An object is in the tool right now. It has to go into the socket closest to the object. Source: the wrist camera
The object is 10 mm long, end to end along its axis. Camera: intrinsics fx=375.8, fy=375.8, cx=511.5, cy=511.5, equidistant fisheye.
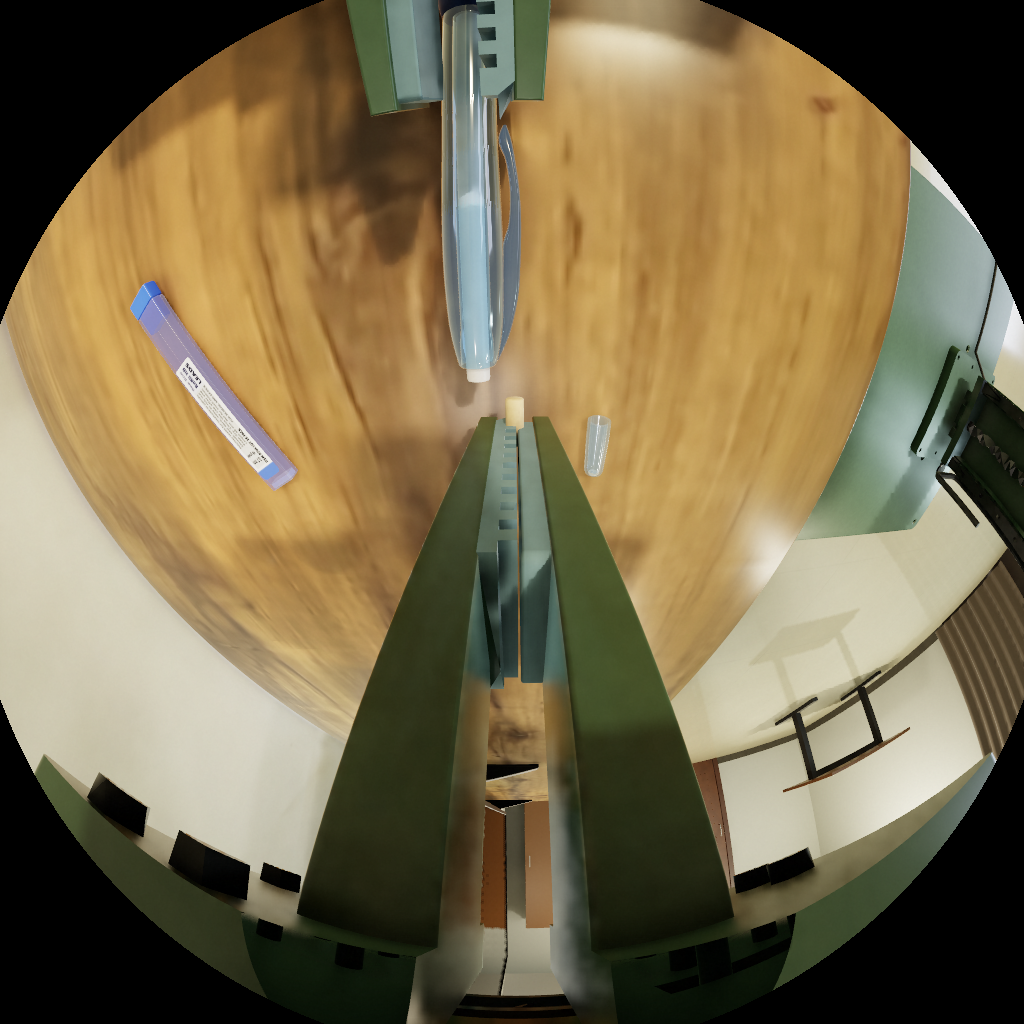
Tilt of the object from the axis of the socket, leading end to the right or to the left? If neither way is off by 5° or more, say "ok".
ok
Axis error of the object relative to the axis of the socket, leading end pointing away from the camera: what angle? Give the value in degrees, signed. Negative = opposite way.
8
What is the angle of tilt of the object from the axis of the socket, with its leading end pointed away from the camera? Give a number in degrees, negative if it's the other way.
8
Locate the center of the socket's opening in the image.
(478, 379)
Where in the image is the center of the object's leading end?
(514, 397)
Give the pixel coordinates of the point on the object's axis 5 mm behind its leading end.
(514, 422)
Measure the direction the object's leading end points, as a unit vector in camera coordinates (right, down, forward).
[-0.02, -0.87, -0.48]
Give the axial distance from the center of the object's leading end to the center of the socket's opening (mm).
4.1 mm
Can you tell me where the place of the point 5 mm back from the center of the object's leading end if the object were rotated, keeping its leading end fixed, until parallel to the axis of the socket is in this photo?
(514, 421)
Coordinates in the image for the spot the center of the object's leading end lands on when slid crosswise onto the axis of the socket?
(480, 399)
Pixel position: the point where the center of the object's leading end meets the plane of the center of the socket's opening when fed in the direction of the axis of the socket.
(514, 377)
